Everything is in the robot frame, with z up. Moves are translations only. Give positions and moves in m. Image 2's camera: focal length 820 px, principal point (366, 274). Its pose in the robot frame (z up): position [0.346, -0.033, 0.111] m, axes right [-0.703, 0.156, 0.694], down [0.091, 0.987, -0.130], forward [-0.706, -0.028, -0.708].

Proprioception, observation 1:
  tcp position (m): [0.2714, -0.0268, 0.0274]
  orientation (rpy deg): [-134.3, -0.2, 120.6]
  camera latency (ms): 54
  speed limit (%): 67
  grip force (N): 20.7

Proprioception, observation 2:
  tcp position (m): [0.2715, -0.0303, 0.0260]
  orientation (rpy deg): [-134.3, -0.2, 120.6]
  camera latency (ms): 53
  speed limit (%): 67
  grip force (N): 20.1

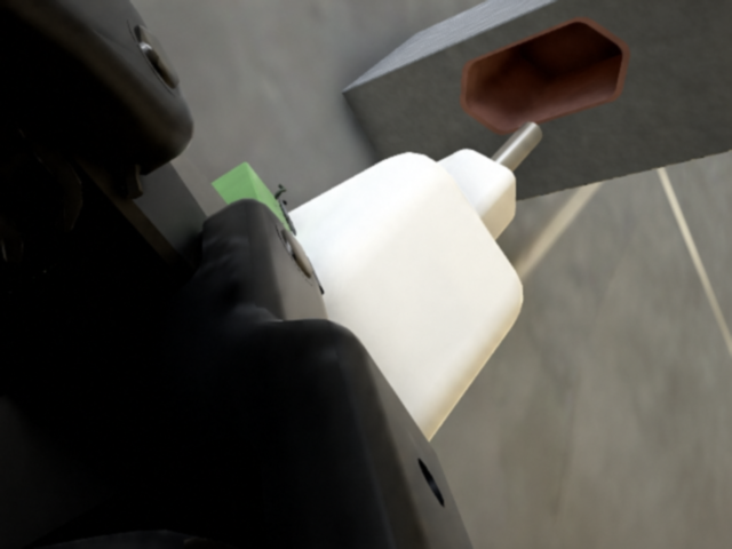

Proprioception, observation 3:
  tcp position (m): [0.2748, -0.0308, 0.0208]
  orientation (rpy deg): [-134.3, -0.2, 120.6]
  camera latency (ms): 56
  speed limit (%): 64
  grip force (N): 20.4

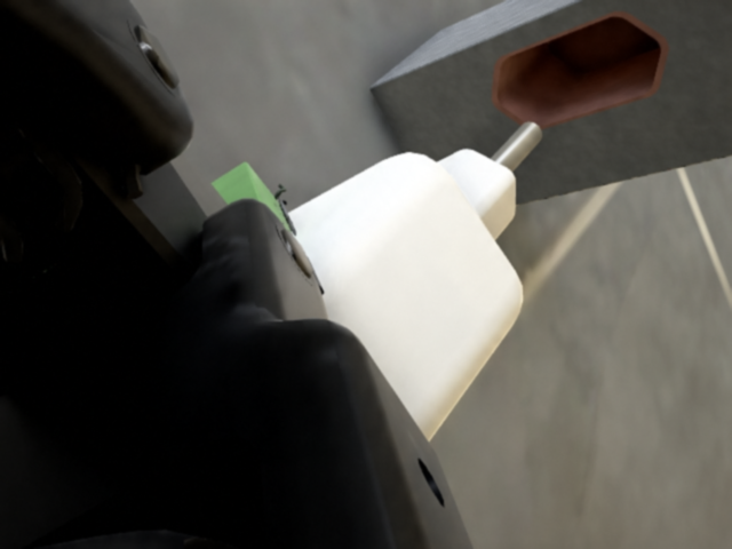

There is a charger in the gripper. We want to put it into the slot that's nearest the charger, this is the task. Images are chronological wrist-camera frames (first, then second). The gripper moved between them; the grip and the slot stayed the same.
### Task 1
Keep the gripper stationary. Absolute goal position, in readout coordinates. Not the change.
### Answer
[0.2748, -0.0308, 0.0208]
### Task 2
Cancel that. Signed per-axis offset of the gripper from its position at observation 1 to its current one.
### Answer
[0.0034, -0.0040, -0.0066]
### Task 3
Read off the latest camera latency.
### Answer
56 ms
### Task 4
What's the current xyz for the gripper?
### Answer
[0.2748, -0.0308, 0.0208]
